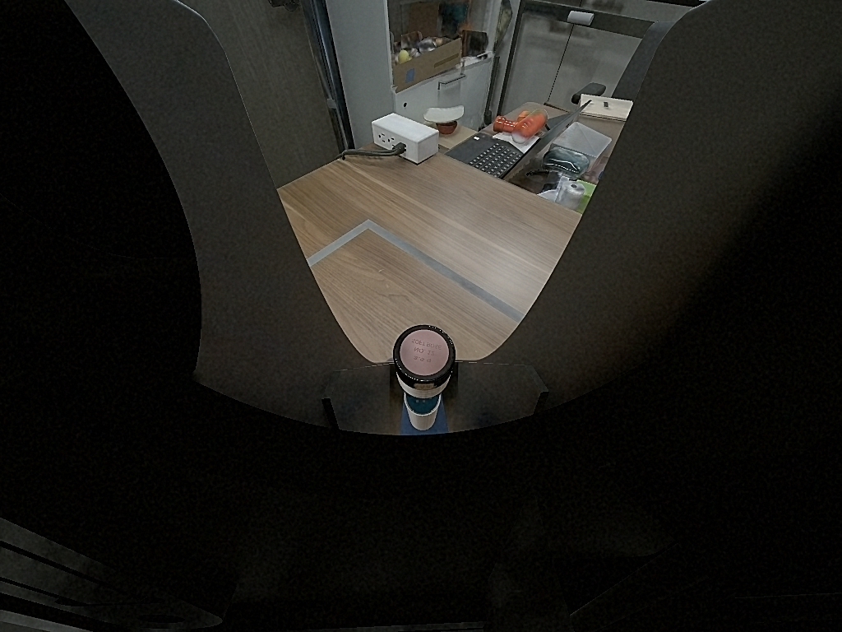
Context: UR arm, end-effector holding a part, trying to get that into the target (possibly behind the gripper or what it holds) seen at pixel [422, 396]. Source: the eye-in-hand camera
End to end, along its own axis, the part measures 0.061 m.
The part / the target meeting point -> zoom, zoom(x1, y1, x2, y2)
zoom(360, 350, 460, 450)
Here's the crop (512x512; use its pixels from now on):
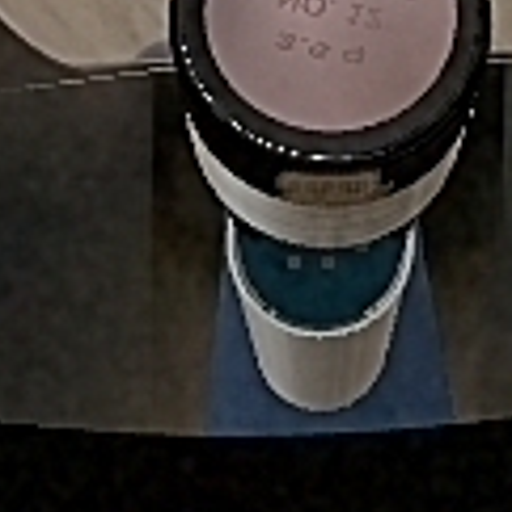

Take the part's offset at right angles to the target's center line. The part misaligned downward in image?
Yes

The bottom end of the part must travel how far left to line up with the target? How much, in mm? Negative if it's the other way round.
0.1

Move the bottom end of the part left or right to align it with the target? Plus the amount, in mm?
Left, 0.1 mm

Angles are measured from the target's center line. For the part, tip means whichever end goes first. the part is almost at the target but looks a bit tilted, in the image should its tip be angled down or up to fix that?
its tip should be angled down.

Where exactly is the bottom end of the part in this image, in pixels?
(320, 241)

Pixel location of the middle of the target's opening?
(320, 239)

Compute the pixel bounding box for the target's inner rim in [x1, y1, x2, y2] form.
[232, 154, 407, 330]

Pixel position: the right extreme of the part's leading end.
(402, 241)

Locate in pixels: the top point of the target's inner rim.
(320, 153)

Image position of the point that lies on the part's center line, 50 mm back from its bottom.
(327, 70)

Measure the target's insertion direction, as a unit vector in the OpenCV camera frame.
[0.01, 0.52, 0.85]

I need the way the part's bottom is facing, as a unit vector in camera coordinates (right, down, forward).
[0.00, 0.50, 0.87]

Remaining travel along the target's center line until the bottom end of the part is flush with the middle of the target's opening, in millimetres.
Unclear from nearly end-on: about 0 to 12 mm. A side view would settle it.

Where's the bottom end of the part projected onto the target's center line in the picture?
(320, 224)

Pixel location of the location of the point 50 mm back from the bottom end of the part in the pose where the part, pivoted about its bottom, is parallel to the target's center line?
(320, 49)

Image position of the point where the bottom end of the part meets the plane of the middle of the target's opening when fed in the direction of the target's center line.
(320, 255)
